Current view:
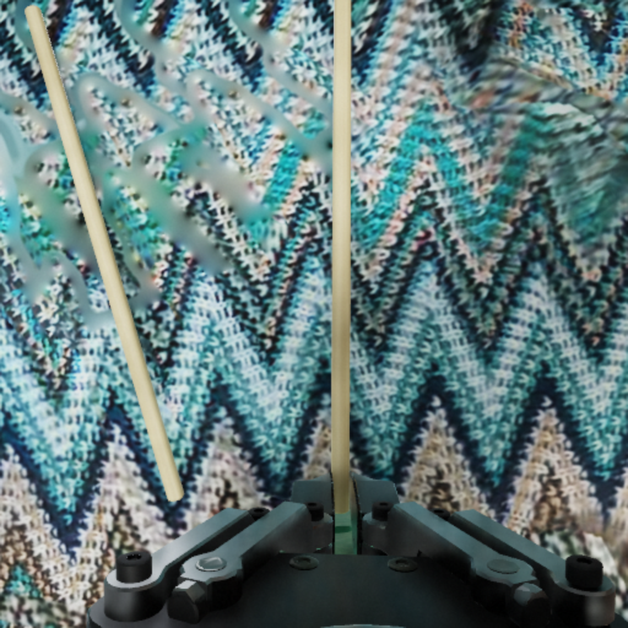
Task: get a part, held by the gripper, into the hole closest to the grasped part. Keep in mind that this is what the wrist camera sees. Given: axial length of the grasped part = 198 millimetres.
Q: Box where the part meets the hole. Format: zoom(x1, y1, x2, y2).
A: zoom(260, 420, 400, 560)
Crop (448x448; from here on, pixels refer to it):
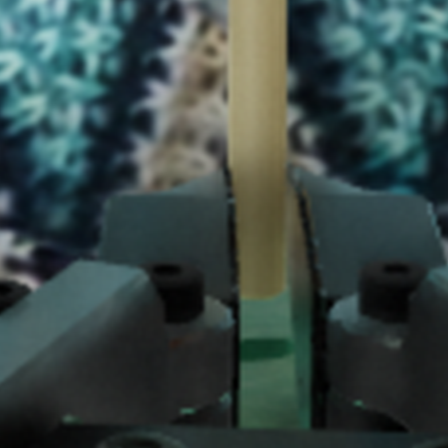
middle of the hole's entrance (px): (260, 349)
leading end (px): (256, 295)
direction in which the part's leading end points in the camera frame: [-0.01, 1.00, -0.06]
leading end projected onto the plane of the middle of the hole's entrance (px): (259, 339)
